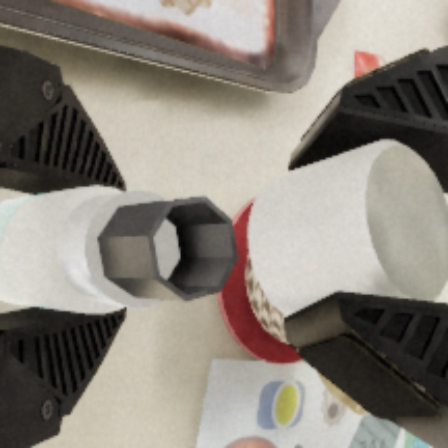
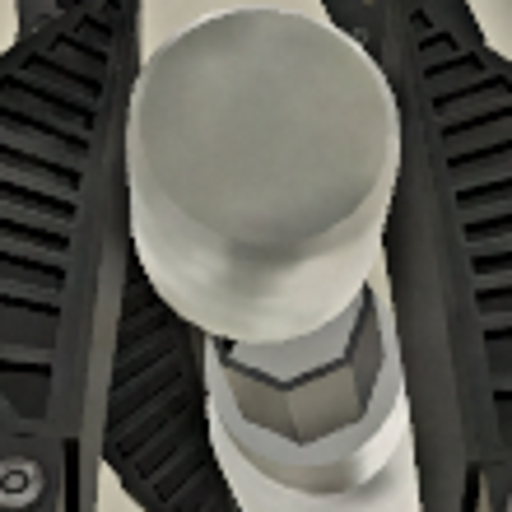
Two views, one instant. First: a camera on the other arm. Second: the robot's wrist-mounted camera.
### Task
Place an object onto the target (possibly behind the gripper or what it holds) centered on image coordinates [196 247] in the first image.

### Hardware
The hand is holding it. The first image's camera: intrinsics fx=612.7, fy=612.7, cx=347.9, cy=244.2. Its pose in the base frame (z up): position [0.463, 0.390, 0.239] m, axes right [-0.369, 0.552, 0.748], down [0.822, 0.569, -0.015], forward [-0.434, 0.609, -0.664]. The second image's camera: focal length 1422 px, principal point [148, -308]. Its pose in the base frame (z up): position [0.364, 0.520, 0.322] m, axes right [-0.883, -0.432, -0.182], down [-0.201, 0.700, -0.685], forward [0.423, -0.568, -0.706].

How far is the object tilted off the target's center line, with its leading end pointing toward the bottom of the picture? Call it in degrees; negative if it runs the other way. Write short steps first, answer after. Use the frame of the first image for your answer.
Leading end at [305, 247]
20 mm back along its center line: [387, 228]
If it were straight, that would be at [384, 246]
The difference has a component of 17.6 px toward the top of the picture
At about 5.62 px/mm, that's 17.6 / 5.62 = 3.1 mm
Its back end leans asin(3.1 / 20) = 9° that way, so its leading end points toward the bottom of the picture
So: +9
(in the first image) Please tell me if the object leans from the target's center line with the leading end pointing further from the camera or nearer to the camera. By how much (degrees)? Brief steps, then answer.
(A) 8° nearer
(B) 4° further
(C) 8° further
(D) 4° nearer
If it were straight, the object would be seen about 44° from end-on
It's seen about 48° from end-on
Its back end leans 48 - 44 = 4° further from the camera, so its leading end points nearer to the camera
So: D
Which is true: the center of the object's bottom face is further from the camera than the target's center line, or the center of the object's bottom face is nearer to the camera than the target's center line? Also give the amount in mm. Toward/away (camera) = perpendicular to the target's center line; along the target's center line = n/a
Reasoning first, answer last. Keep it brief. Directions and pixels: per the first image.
The first image: leading end at [305, 247], target at [196, 247]
The second image: leading end at [255, 214], target at [284, 298]
Let g be the gap along the axis, d the offset away from the first image's camera, and s the offset downward in the first image
s ≈ 0.4 mm
In the first image it looks 21.1 mm out along the axis: 0.57 g + 0.82 d = 21.1
In the second image it looks 10.1 mm out along the axis: 0.37 g - 0.93 d + 0.06 s = 10.1
Solving: g = 33.5 mm, d = 2.5 mm
So: Further, 2.5 mm
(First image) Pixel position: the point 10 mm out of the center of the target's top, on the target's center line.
[222, 247]
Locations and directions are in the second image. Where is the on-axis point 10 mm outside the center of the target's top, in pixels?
[276, 270]
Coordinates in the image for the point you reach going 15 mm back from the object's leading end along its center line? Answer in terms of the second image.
[259, 161]
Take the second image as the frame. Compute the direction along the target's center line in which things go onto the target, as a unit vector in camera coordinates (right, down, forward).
[0.18, 0.68, 0.71]
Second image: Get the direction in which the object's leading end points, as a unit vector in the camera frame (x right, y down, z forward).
[0.02, 0.67, 0.74]
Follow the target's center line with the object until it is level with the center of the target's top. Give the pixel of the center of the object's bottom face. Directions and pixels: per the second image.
[286, 316]
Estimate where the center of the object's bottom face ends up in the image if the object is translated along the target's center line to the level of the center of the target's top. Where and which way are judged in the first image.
[205, 249]
